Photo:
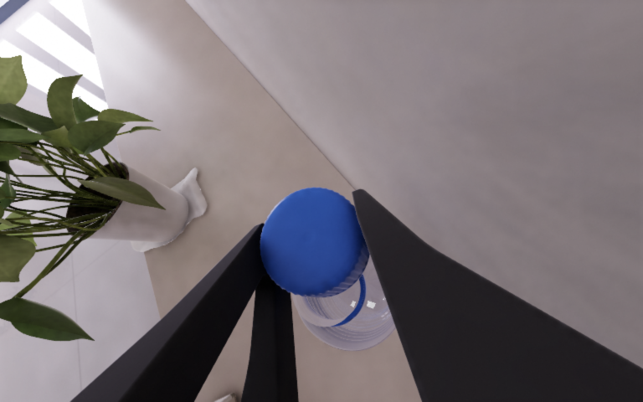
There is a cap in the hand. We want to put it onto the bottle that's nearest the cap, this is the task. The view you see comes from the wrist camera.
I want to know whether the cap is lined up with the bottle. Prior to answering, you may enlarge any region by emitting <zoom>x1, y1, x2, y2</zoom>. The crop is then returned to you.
<zoom>210, 100, 460, 350</zoom>
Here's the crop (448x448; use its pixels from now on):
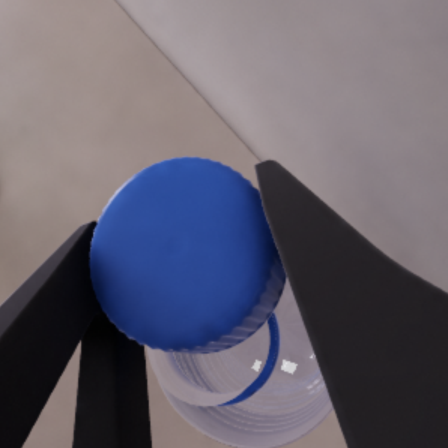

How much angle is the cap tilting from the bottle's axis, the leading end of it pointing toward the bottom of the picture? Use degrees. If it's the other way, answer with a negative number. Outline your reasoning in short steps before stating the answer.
Leading end at [200, 260]
10 mm back along its center line: [180, 247]
If it were straight, that would be at [182, 250]
The difference has a component of 3.1 px toward the top of the picture
At about 6.68 px/mm, that's 3.1 / 6.68 = 0.5 mm
Its tail end leans asin(0.5 / 10) = 3° that way, so its leading end points toward the bottom of the picture
Answer: 3

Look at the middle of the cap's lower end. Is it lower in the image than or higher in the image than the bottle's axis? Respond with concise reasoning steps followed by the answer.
Leading end at [200, 260], bottle at [202, 337]
Gap along the axis ≈ 19.7 mm
Pushed straight on, it lands at [225, 272]
Its miss has a component of 64.3 px toward the top of the picture
Scale that way ≈ 4.87 px/mm
Offset = 64.3 / 4.87 = 13.2 mm
Answer: Higher

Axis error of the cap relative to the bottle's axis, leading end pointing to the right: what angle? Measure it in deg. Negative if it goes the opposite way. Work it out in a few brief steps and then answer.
Leading end at [200, 260]
10 mm back along its center line: [180, 247]
If it were straight, that would be at [182, 250]
The difference has a component of 1.6 px to the left
At about 6.37 px/mm, that's 1.6 / 6.37 = 0.3 mm
Its tail end leans asin(0.3 / 10) = 2° that way, so its leading end points to the right
Answer: 2

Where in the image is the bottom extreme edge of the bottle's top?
[202, 406]

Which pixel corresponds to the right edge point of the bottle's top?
[264, 337]

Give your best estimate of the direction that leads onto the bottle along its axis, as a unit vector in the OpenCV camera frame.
[0.27, 0.33, 0.90]

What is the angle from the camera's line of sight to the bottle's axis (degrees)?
16°

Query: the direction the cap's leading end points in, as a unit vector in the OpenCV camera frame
[0.30, 0.37, 0.88]

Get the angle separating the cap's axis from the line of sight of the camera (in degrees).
20°

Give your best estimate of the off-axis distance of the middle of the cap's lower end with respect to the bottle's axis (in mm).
14.1 mm
